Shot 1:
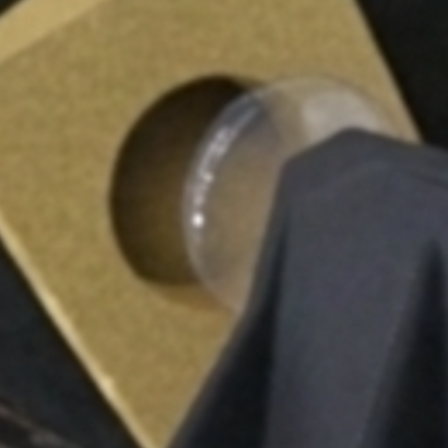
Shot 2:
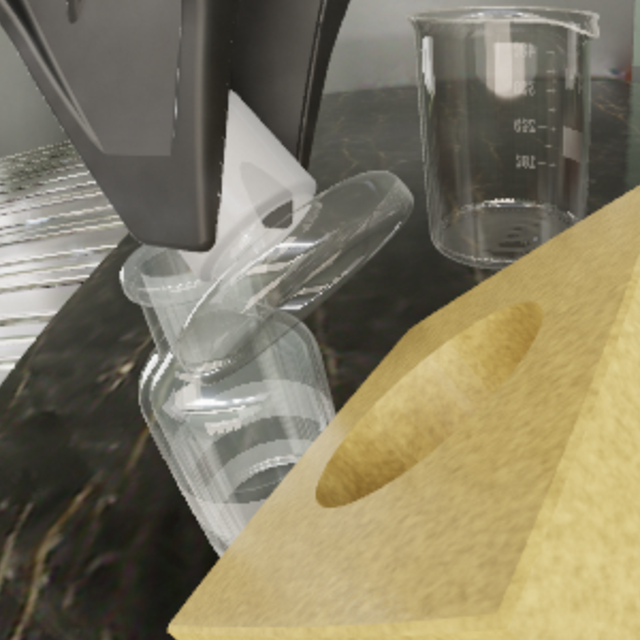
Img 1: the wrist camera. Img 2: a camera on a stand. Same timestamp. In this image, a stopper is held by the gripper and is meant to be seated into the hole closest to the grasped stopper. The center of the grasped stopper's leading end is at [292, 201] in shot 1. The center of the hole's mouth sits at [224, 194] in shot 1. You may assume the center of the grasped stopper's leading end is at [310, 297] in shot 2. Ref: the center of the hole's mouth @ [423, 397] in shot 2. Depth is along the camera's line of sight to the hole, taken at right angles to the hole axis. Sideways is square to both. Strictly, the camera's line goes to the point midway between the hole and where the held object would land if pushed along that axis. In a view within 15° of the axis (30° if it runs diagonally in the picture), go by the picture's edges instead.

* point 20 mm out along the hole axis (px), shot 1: [276, 215]
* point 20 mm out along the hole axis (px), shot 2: [325, 284]
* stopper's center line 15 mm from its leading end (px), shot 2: [243, 213]
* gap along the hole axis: 19.9 mm
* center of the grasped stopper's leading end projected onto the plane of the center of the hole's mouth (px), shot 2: [406, 407]
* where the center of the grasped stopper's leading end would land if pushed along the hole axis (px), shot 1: [239, 181]

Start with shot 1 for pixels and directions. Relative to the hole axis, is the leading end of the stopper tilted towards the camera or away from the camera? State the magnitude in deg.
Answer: towards, 6°

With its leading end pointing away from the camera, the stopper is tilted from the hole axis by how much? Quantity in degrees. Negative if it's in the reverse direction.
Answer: -6

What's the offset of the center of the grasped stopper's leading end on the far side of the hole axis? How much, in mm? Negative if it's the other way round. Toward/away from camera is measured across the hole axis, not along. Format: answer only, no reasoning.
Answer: 1.8

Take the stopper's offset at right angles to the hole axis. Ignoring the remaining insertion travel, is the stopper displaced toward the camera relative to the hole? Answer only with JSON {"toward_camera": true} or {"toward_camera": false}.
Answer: {"toward_camera": false}
